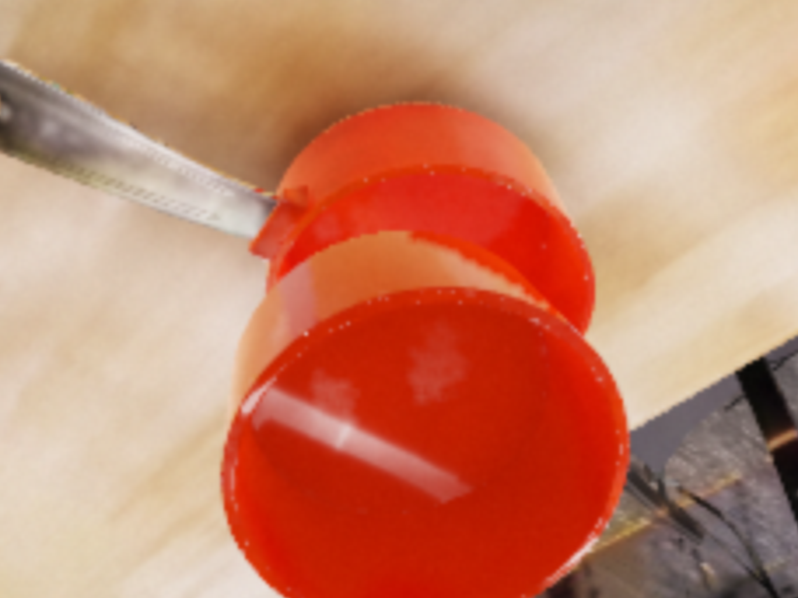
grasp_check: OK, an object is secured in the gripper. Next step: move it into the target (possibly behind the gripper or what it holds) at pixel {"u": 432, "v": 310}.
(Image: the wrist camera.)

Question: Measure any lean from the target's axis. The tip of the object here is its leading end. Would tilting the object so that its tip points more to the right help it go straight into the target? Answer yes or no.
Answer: yes

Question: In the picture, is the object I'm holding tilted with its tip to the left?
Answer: Yes

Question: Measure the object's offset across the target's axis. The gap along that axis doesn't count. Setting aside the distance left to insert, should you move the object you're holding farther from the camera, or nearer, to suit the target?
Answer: Farther

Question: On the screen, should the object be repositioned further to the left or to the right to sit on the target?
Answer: It should be repositioned further to the right.

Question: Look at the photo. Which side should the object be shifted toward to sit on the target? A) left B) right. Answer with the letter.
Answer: B

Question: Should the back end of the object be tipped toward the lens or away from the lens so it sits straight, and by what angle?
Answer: Away from the lens, 15°

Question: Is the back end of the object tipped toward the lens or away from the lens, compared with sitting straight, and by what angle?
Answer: Toward the lens, 15°
